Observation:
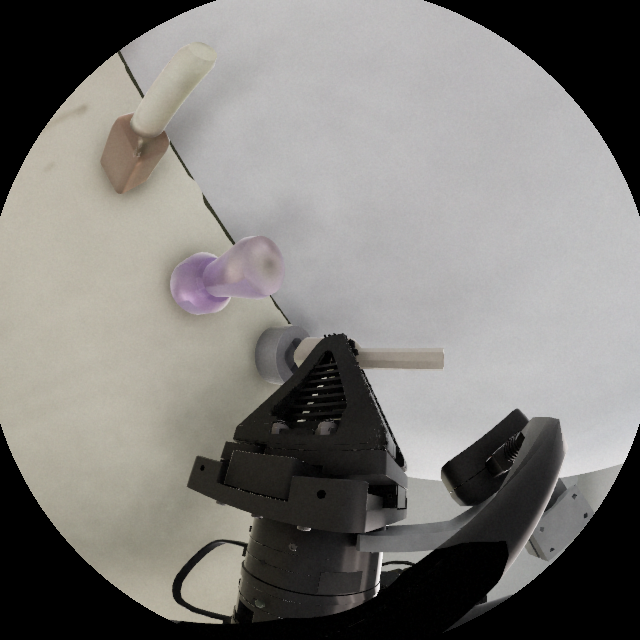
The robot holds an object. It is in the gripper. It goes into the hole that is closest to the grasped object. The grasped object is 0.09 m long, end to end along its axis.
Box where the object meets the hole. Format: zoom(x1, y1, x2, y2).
zoom(240, 260, 430, 450)
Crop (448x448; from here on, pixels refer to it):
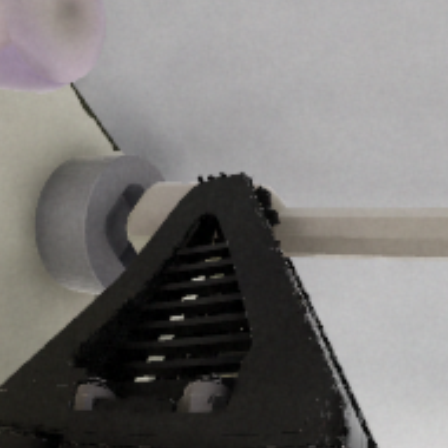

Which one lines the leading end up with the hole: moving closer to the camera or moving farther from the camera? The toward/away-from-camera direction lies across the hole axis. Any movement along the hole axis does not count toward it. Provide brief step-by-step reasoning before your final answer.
Leading end at (150, 226), hole at (134, 227)
Gap along the axis ≈ 8.3 mm
Pushed straight in, it lands at (128, 225)
Its miss has a component of 5.8 px closer to the camera
Scale that way ≈ 2.05 px/mm
Offset = 5.8 / 2.05 = 2.8 mm
Answer: farther

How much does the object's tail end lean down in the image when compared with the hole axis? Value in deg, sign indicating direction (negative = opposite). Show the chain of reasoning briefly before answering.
Leading end at (150, 226)
50 mm back along its center line: (314, 233)
If it were straight, that would be at (315, 234)
The difference has a component of 0.9 px up in the image
At about 4.06 px/mm, that's 0.9 / 4.06 = 0.2 mm
Its tail end leans asin(0.2 / 50) = 0° that way
Answer: 0

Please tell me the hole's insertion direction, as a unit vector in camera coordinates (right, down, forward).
[-0.84, 0.04, 0.54]

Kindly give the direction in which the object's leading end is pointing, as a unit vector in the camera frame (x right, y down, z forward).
[-0.84, 0.05, 0.55]

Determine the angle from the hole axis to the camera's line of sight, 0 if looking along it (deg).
52 deg
